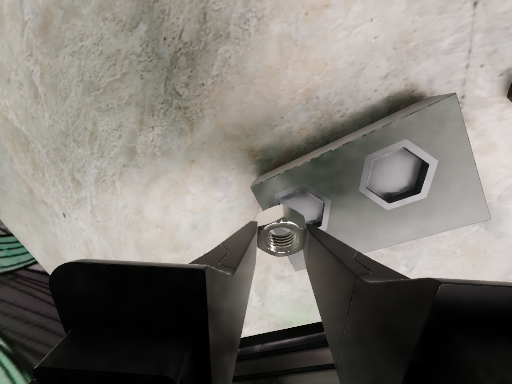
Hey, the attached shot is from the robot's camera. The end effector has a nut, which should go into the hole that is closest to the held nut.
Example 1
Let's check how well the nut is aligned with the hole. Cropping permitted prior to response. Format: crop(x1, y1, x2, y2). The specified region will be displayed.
crop(220, 130, 350, 260)
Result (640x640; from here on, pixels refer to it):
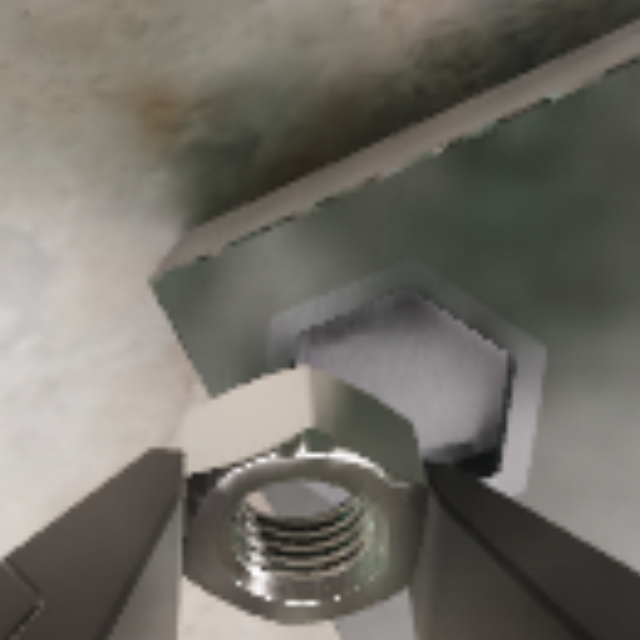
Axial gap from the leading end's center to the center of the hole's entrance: 23 mm
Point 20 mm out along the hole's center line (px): (394, 481)
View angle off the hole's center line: 25°
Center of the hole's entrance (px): (397, 404)
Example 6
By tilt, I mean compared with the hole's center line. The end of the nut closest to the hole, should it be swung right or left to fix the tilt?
It should be swung right.
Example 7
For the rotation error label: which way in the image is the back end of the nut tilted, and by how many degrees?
Right, 10°
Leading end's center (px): (295, 460)
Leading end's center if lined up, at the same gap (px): (393, 497)
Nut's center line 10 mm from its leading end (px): (300, 525)
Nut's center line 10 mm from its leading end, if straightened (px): (284, 507)
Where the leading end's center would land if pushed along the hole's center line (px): (315, 374)
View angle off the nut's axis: 40°
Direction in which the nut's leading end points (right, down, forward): [0.05, -0.52, 0.85]
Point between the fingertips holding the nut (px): (278, 501)
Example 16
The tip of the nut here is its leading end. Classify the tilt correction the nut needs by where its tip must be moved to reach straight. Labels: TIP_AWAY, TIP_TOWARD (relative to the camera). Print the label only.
TIP_AWAY
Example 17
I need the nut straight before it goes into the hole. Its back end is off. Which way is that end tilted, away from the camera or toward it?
Away from the camera.
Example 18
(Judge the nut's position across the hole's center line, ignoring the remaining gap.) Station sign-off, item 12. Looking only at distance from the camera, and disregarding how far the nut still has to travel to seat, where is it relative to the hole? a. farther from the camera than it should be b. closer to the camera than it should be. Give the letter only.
b
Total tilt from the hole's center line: 15°
